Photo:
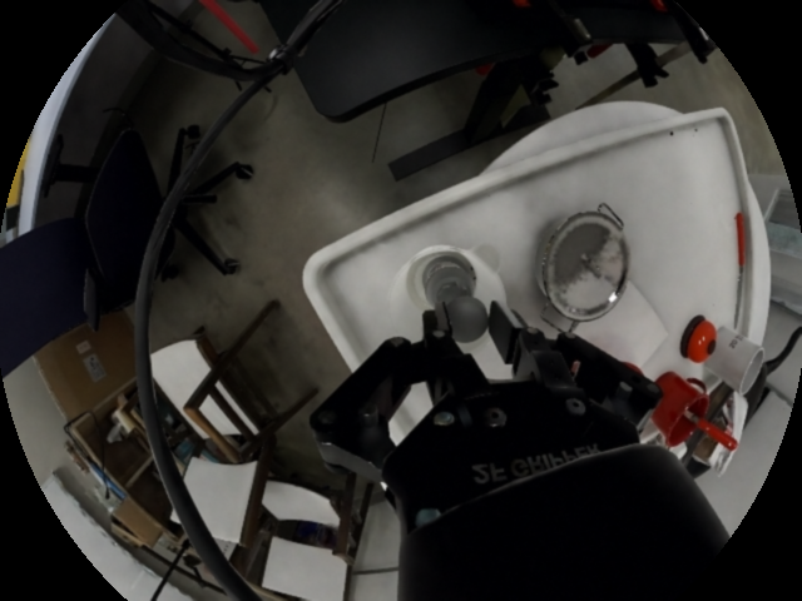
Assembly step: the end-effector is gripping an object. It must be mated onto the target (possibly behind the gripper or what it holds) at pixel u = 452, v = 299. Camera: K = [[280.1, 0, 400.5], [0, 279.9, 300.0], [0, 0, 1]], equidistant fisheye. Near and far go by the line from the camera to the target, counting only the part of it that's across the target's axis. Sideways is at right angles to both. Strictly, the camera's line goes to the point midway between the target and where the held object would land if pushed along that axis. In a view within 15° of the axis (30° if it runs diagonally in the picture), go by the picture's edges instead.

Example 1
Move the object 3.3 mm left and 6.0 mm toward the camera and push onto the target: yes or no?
No. Tilt the object's rear end 7 degrees toward the camera, pivoting on its leading end. Then make that move, and push it straight on.
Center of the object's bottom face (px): (464, 318)
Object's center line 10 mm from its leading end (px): (467, 325)
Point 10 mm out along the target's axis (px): (454, 304)
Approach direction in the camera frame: [0.08, -0.29, 0.95]
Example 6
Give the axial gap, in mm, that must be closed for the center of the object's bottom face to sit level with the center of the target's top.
Unclear from this far: probably 9 to 30 mm. A closer look would settle it.
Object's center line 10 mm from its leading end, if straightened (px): (466, 323)
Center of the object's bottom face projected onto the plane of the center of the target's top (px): (459, 305)
